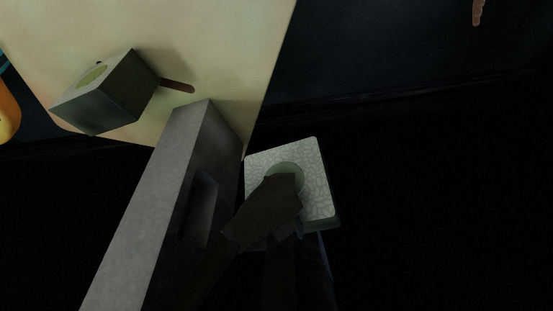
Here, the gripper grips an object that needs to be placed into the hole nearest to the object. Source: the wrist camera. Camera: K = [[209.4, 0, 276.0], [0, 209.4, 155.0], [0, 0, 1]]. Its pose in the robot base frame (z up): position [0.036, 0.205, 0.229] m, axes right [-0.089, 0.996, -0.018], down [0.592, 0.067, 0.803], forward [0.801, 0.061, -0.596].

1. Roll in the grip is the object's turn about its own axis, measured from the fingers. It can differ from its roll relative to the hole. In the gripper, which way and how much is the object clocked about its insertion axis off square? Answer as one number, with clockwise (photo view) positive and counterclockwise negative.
-2°
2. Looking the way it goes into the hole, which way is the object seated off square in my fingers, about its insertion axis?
Counterclockwise
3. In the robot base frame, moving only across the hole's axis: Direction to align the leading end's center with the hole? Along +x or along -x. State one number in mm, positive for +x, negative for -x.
0.6
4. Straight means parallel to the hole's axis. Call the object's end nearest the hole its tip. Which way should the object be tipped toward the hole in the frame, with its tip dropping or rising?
rising
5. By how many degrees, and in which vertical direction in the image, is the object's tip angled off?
5° down
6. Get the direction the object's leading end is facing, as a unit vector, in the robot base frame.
[0.44, -0.90, 0.09]
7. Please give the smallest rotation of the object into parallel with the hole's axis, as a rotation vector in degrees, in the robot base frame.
[4, 2, -1]
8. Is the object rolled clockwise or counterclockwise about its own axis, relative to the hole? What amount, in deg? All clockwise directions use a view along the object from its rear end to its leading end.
Counterclockwise, 7°
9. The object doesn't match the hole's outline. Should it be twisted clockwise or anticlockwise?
clockwise
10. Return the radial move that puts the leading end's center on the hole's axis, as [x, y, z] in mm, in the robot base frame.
[0.6, 0.3, 0.0]
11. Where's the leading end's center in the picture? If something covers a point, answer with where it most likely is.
(254, 198)
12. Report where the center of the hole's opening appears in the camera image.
(201, 206)
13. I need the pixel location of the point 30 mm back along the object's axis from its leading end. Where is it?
(313, 184)
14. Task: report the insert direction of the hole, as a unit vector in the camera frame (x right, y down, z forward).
[-0.94, 0.18, 0.28]
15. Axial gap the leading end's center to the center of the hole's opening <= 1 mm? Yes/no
No
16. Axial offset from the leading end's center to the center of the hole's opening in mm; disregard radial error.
31.7 mm
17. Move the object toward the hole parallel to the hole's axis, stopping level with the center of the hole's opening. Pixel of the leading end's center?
(200, 205)
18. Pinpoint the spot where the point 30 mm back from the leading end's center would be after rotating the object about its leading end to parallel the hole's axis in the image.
(314, 189)
